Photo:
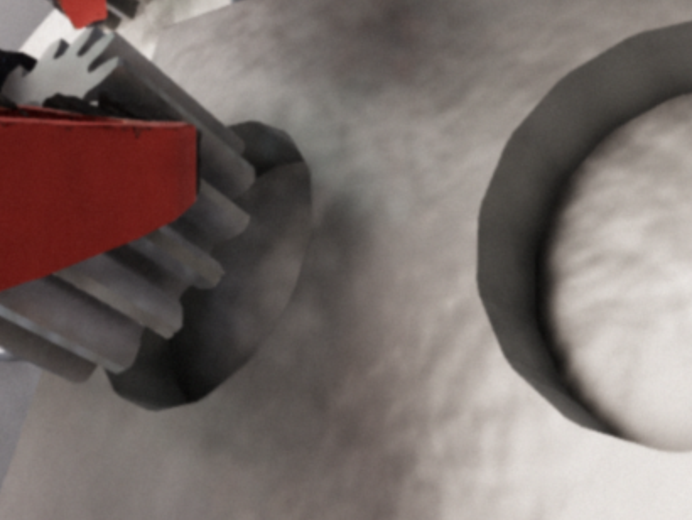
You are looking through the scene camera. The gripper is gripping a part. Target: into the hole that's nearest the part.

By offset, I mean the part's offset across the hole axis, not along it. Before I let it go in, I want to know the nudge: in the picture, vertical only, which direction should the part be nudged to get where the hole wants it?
Up
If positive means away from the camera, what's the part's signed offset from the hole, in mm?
+2 mm
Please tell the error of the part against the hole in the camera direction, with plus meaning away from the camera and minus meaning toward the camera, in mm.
+2 mm
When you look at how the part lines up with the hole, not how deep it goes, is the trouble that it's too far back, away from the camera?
Yes
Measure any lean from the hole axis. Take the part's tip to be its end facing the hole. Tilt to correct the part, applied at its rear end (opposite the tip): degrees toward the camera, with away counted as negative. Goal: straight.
3°
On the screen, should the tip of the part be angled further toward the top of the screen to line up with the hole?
Yes
